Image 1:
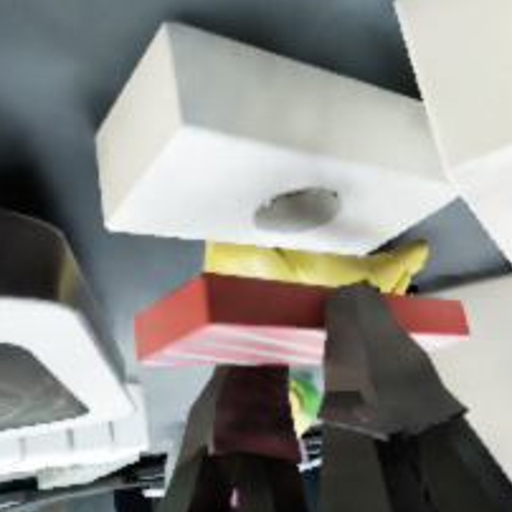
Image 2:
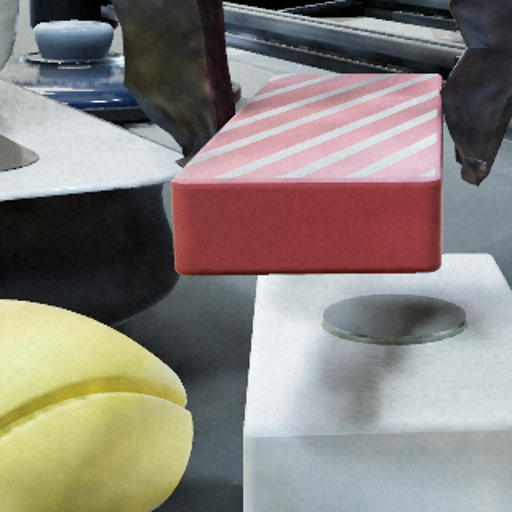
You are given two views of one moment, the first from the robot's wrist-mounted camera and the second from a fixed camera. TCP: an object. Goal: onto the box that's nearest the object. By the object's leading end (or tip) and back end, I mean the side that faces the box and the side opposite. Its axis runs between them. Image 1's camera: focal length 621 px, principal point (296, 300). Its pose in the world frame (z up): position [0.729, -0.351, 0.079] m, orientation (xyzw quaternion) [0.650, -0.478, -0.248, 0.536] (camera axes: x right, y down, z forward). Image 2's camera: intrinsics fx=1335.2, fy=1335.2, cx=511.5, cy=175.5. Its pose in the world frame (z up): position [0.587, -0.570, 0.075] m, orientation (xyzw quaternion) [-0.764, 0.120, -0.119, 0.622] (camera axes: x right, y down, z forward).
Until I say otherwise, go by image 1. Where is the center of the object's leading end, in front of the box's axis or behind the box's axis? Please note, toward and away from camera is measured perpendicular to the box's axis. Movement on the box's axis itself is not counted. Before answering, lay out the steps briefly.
Image 1: leading end at (318, 307), box at (299, 214)
Image 2: leading end at (338, 190), box at (396, 314)
Let g be the gap along the axis, d the offset away from image 1's camera, and s the offset to the right in image 1
s ≈ -0.3 mm
In image 1 it looks 20.1 mm out along the axis: 0.9 g + 0.43 d = 20.1
In image 2 it looks -7.1 mm across the axis (right is positive): -0.7 d + 0.71 s = -7.1
Solving: g = 17.6 mm, d = 9.8 mm
Final answer: Behind
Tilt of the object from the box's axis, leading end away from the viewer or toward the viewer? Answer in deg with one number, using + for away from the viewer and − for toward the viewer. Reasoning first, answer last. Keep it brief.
If it were straight, the object would be seen about 74° from end-on
It's seen about 75° from end-on
Its back end leans 75 - 74 = 1° away from the viewer, so its leading end points toward the viewer
Final answer: -1
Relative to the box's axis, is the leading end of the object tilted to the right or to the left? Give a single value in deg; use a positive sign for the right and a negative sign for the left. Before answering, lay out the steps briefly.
Leading end at (318, 307)
10 mm back along its center line: (326, 353)
If it were straight, that would be at (327, 352)
The difference has a component of 0.9 px to the left
At about 4.81 px/mm, that's 0.9 / 4.81 = 0.2 mm
Its back end leans asin(0.2 / 10) = 1° that way, so its leading end points to the right
Final answer: 1
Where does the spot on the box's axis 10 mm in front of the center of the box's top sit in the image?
(309, 258)
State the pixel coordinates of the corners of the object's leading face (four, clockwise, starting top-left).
(128, 317), (203, 269), (464, 300), (385, 330)
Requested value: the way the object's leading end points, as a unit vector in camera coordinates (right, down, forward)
[-0.17, -0.94, 0.28]
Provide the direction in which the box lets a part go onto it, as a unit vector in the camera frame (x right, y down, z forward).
[-0.19, -0.93, 0.30]
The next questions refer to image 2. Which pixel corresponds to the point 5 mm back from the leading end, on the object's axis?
(337, 149)
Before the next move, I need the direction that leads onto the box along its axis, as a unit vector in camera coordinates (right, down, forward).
[-0.03, 0.98, 0.20]
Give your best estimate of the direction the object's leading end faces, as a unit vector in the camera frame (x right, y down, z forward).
[0.00, 0.98, 0.20]
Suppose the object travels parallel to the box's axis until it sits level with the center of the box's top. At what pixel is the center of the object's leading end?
(337, 330)
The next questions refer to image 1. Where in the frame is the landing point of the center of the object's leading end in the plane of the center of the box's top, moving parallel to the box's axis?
(302, 233)
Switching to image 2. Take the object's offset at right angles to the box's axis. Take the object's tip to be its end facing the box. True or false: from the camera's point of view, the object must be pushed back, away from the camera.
True
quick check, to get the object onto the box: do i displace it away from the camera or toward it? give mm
away from the camera, 6.6 mm
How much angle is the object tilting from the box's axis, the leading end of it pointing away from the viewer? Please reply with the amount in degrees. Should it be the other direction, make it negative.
0
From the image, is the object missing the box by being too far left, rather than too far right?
Yes
